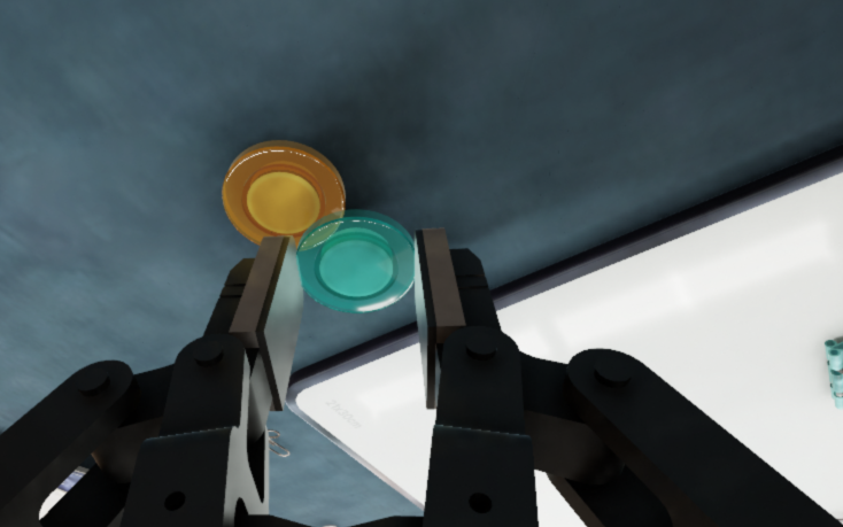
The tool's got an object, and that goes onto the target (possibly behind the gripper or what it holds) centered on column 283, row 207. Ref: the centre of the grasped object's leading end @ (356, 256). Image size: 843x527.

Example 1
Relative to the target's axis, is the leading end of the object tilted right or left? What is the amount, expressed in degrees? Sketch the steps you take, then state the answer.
Leading end at (356, 256)
10 mm back along its center line: (355, 282)
If it were straight, that would be at (355, 283)
The difference has a component of 0.1 px left
At about 4.15 px/mm, that's 0.1 / 4.15 = 0.0 mm
Its back end leans asin(0.0 / 10) = 0° that way
Final answer: 0 degrees

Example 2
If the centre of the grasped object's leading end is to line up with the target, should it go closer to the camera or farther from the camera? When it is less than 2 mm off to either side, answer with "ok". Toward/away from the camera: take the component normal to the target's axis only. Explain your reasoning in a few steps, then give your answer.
Leading end at (356, 256), target at (283, 207)
Gap along the axis ≈ 4.0 mm
Pushed straight on, it lands at (356, 246)
Its miss has a component of 29.9 px farther from the camera
Scale that way ≈ 3.19 px/mm
Offset = 29.9 / 3.19 = 9.4 mm
Final answer: Closer

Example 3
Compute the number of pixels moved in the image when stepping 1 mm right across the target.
4.1

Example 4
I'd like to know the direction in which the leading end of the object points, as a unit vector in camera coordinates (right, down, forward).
[0.05, -0.68, 0.73]

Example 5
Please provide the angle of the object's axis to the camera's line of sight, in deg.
39

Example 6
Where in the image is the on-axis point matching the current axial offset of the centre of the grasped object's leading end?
(281, 216)

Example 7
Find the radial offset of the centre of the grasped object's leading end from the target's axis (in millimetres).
21.7
